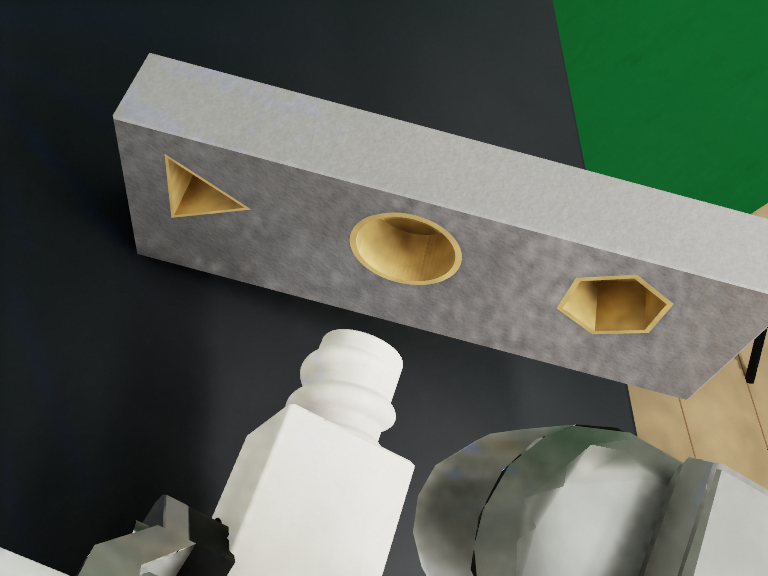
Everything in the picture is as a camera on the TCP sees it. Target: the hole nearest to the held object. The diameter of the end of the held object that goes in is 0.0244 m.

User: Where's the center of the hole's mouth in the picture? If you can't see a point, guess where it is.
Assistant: (405, 250)

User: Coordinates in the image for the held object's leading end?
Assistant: (363, 351)

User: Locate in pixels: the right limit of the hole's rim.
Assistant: (454, 263)

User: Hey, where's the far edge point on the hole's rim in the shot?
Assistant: (397, 278)

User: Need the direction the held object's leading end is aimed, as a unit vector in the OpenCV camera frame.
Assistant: [0.30, -0.80, 0.52]

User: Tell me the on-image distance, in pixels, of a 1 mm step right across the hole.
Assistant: 3.9

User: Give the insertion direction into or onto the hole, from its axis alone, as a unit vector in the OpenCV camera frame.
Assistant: [0.21, -0.80, 0.56]

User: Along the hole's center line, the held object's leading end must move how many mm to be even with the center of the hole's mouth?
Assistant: 32.1 mm

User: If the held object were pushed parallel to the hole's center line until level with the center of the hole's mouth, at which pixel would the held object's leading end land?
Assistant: (390, 246)

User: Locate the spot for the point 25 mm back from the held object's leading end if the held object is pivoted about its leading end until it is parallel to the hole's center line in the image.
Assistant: (337, 448)

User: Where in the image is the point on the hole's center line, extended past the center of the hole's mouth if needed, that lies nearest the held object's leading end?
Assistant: (379, 356)

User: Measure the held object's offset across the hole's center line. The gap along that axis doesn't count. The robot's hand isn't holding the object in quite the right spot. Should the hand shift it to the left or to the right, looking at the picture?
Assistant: It should shift it to the right.

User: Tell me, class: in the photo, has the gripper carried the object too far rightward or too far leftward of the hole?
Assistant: It has carried it too far leftward.

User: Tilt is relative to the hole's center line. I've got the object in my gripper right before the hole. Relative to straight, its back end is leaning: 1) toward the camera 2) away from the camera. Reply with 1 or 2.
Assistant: 2

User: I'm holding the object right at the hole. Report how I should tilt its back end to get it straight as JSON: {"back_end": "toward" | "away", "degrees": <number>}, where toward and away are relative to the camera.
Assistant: {"back_end": "toward", "degrees": 3}

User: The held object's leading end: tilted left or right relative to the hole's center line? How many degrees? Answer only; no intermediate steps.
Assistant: 5 degrees right
